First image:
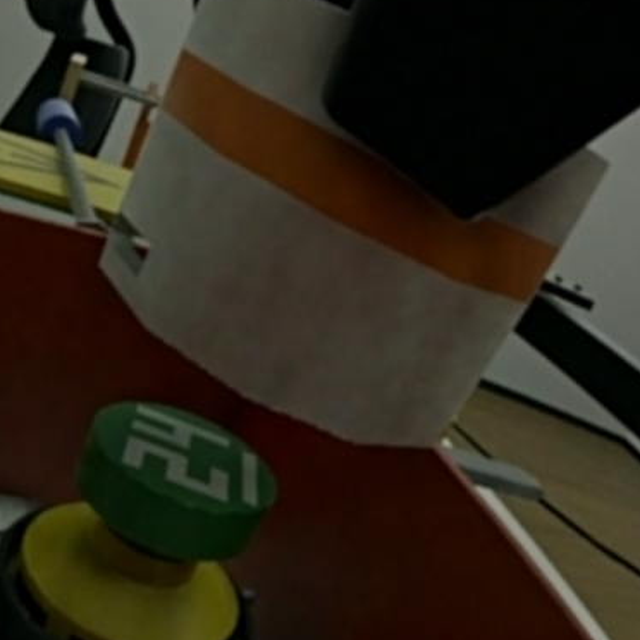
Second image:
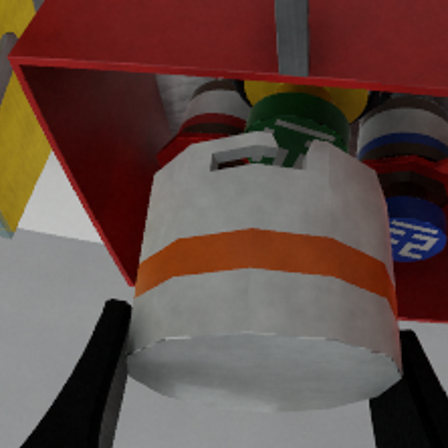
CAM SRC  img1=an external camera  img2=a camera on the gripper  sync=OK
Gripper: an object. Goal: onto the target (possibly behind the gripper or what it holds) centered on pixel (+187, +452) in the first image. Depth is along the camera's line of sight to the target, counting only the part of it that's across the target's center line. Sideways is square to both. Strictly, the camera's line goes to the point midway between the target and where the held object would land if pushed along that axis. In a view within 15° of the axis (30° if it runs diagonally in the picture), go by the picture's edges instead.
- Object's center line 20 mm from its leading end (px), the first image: (339, 212)
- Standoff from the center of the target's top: 26.0 mm
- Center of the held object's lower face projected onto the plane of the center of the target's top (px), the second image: (282, 134)
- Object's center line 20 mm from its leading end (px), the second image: (265, 274)
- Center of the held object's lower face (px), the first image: (284, 319)
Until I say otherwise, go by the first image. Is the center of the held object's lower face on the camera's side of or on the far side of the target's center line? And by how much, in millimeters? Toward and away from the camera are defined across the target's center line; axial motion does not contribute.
6.6 mm to the far side
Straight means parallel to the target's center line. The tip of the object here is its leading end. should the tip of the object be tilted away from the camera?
no
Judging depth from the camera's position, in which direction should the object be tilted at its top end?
Away from the camera's position
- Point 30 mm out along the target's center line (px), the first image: (257, 290)
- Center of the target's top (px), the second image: (294, 152)
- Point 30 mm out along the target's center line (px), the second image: (279, 236)
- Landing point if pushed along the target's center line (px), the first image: (224, 452)
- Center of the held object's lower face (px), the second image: (268, 207)
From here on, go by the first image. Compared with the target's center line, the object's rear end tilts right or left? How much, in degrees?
3 deg right
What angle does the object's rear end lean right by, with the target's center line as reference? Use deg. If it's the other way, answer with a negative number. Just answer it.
+3
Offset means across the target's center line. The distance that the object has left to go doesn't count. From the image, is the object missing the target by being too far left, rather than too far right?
No
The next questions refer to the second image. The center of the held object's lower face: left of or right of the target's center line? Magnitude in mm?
4.4 mm left
